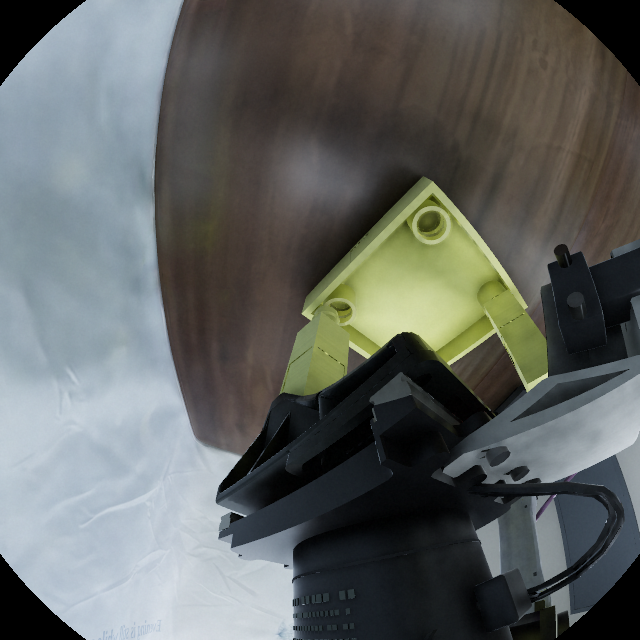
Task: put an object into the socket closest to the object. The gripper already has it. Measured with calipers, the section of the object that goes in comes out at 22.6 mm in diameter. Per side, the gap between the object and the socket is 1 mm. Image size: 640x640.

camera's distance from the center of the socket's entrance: 25.1 cm
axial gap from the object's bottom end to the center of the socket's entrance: 12.6 mm
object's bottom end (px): (326, 314)
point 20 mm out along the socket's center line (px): (337, 326)
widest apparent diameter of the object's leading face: 24 px
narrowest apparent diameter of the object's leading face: 19 px
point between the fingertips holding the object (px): (306, 403)
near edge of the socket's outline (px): (340, 301)
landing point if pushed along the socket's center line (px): (327, 306)
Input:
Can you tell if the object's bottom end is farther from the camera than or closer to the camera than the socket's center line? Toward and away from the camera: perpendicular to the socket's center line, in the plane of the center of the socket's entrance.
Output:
closer
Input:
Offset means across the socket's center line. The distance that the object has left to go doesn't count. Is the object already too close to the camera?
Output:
Yes
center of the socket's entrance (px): (339, 312)
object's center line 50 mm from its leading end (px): (319, 354)
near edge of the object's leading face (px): (327, 305)
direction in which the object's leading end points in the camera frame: [0.13, -0.59, 0.80]
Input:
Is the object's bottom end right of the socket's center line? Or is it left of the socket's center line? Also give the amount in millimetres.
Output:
left, 11.0 mm
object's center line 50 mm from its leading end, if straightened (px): (320, 355)
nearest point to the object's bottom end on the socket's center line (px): (338, 320)
